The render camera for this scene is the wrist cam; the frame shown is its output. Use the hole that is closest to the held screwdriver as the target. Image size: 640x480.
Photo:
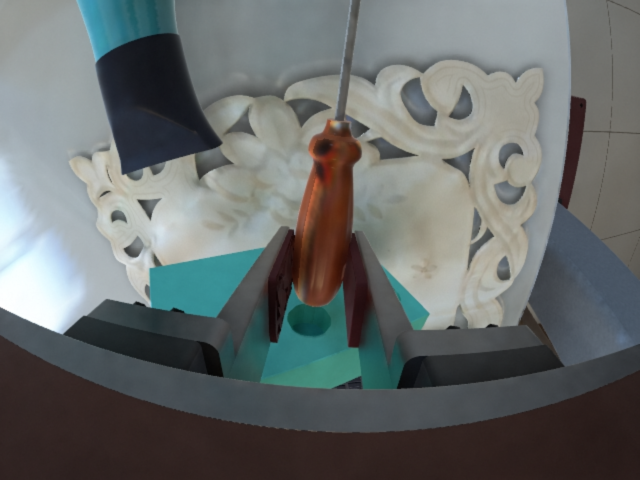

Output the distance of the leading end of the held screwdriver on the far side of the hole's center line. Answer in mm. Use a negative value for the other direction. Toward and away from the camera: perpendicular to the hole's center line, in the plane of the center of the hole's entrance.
-11.1
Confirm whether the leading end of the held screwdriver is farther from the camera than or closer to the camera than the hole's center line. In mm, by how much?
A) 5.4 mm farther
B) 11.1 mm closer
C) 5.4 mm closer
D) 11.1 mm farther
B
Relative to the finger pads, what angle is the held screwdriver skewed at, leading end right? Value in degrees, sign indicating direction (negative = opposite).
-4.0
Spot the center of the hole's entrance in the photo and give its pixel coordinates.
(309, 319)
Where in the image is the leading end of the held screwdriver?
(314, 298)
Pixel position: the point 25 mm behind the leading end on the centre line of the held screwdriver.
(321, 247)
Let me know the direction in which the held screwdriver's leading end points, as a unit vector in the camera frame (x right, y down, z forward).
[-0.12, 0.86, 0.50]
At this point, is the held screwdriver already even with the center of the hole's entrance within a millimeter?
No
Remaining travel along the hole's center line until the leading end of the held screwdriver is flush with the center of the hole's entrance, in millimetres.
25.8 mm
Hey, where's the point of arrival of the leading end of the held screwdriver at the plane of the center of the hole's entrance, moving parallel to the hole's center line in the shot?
(308, 336)
